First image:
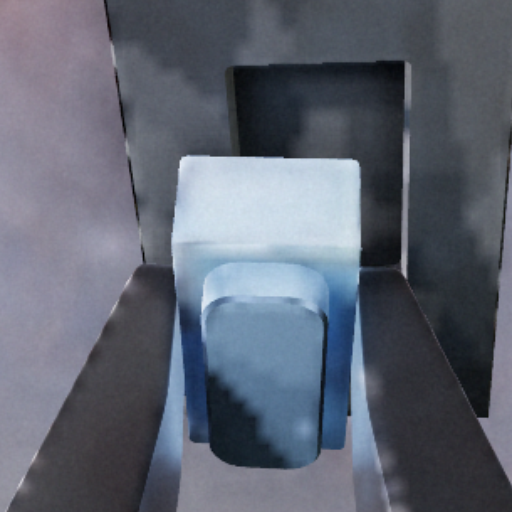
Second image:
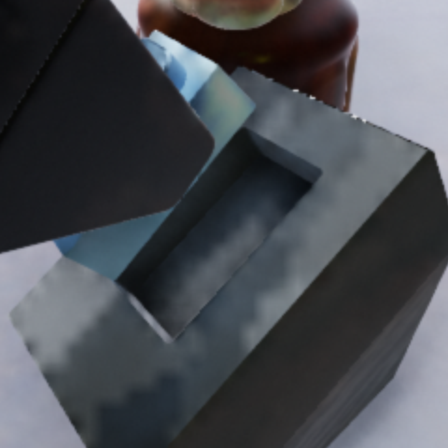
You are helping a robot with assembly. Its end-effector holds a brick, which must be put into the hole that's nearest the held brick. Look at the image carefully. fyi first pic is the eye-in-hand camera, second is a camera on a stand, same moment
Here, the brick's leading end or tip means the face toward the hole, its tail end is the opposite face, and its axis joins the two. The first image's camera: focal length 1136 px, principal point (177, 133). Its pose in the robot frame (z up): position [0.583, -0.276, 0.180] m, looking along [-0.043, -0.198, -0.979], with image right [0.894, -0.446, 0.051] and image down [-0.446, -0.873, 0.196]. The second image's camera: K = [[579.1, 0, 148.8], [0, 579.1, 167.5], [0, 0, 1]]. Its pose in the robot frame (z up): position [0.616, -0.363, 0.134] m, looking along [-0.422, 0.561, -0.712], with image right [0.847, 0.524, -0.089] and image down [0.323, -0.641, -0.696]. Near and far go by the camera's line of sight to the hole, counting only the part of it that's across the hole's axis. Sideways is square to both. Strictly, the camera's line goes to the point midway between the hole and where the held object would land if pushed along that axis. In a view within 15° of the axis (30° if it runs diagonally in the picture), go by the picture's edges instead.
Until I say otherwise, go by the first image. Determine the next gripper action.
Swing the brick's tail end 9 degrees closer to the camera, pivoting on its leading end. Turn it 3 degrees counterclockwise, as seen from its tail end. Move the brick 0.0051 m right. Then guide it straight in.
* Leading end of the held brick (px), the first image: (269, 270)
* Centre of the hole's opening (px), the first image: (321, 198)
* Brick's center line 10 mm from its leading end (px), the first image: (265, 354)
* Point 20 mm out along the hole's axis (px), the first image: (321, 332)
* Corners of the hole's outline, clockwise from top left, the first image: (224, 66), (411, 60), (405, 314), (245, 314)
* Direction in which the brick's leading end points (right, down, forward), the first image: [0.09, -0.69, 0.72]
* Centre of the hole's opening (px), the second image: (209, 225)
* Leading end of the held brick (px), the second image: (155, 168)
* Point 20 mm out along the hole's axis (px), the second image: (144, 154)
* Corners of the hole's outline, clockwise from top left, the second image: (242, 125), (325, 171), (169, 346), (106, 274)
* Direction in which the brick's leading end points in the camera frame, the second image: [0.60, 0.43, 0.68]
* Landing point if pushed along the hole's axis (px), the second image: (191, 208)
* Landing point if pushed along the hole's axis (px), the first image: (273, 195)
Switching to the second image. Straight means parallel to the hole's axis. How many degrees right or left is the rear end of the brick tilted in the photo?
8° left.
